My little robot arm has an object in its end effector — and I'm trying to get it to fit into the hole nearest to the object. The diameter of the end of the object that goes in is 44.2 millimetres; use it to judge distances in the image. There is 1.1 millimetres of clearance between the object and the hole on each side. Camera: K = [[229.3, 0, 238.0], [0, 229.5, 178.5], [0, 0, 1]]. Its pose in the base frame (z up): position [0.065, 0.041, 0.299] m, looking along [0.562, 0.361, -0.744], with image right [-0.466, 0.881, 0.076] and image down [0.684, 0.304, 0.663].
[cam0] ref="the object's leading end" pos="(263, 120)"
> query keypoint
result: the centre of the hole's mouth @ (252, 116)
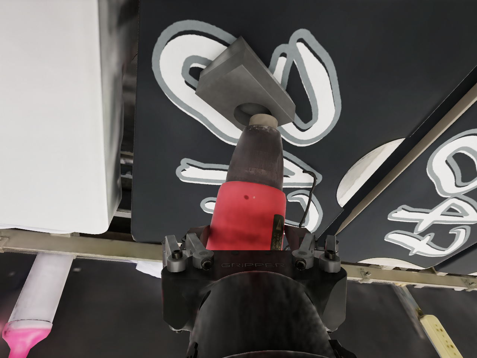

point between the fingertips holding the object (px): (246, 225)
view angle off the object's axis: 61 degrees
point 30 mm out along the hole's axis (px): (248, 137)
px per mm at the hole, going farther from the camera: 0.5
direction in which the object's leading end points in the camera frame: [0.17, -0.96, 0.24]
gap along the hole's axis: 10 mm
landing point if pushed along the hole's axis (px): (264, 113)
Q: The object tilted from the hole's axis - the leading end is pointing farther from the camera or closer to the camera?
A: closer
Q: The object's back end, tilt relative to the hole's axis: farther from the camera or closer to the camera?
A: farther
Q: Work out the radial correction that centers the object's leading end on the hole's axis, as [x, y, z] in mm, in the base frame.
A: [11.3, -9.1, -6.5]
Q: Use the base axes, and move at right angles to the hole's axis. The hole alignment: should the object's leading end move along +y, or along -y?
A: -y
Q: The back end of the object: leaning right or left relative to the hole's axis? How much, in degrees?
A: 0 degrees
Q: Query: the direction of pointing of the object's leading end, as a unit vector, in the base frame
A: [-0.60, -0.06, -0.80]
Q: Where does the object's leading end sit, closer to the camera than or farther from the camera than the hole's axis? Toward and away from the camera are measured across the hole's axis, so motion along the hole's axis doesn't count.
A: closer
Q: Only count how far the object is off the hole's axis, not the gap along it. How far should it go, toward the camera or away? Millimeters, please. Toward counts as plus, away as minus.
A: -8 mm
